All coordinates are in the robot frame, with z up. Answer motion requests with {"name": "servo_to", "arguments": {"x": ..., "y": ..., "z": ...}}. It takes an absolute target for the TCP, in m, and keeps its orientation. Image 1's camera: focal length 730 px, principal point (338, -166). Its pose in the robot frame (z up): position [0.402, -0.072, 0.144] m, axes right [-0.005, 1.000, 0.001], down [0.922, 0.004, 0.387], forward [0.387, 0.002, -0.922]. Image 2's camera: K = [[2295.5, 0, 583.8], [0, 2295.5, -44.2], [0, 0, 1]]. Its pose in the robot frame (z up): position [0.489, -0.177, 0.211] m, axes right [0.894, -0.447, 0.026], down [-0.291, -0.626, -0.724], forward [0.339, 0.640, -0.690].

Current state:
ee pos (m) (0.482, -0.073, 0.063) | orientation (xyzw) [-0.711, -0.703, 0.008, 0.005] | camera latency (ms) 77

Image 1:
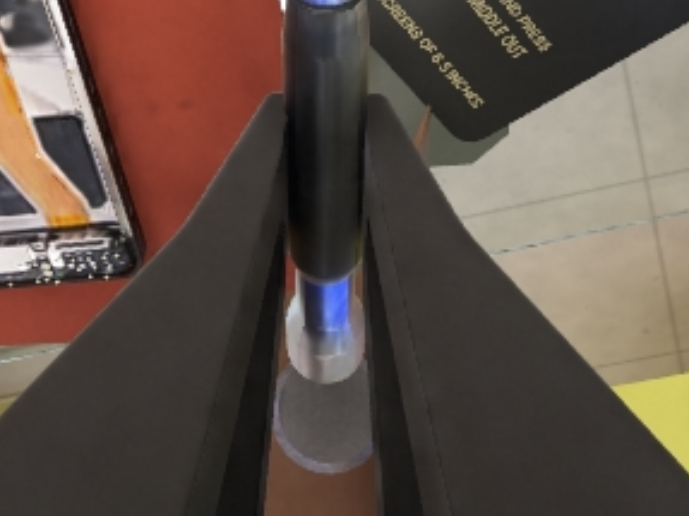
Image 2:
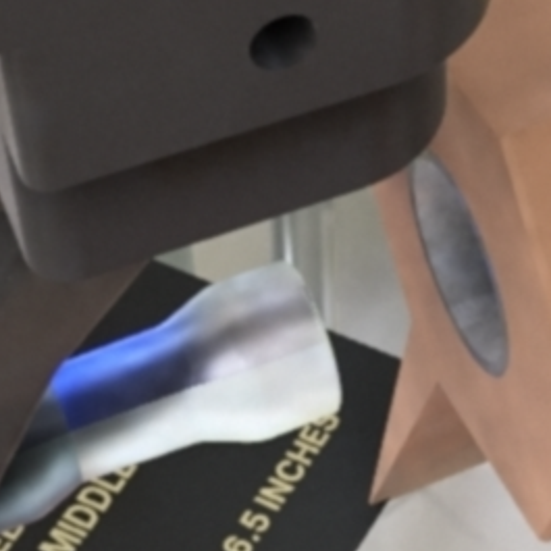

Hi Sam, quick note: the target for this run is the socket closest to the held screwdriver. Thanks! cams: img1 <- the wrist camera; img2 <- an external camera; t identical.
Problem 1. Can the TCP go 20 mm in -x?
{"name": "servo_to", "arguments": {"x": 0.462, "y": -0.073, "z": 0.063}}
